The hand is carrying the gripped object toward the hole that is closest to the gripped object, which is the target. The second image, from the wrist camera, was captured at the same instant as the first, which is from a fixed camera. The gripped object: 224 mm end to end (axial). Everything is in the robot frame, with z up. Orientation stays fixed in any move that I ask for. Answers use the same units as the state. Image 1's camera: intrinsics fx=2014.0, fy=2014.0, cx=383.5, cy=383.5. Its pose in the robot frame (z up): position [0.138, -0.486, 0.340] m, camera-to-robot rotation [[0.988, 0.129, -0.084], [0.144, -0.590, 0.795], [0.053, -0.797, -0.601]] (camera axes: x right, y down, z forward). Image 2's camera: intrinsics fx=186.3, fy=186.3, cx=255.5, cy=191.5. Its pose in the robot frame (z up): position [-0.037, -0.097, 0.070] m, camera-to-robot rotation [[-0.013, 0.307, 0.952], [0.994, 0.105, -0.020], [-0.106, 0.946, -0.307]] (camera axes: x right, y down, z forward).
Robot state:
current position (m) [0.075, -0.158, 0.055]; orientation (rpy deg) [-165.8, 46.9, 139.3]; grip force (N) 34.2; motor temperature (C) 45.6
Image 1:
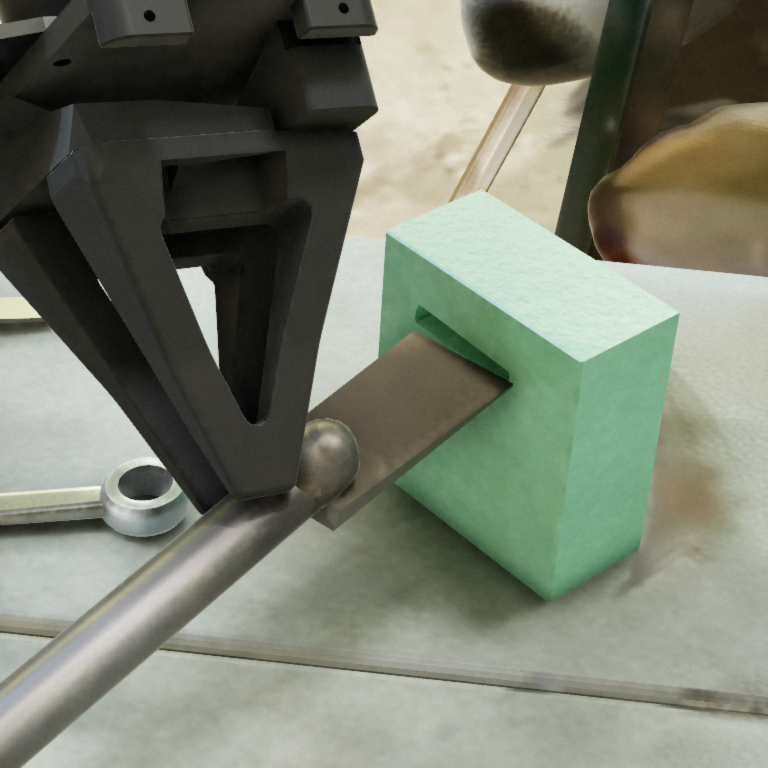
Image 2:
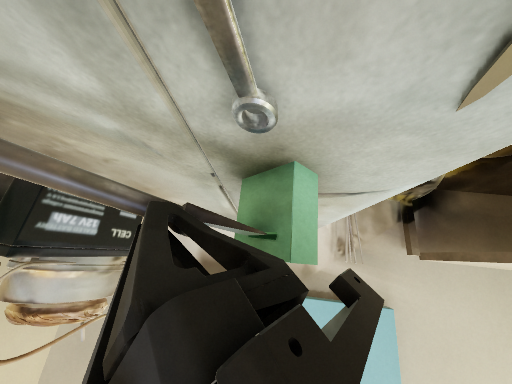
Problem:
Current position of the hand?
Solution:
[0.075, -0.158, 0.055]
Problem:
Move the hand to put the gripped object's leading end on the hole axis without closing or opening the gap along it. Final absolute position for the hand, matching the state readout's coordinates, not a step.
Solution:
[0.072, -0.155, 0.055]
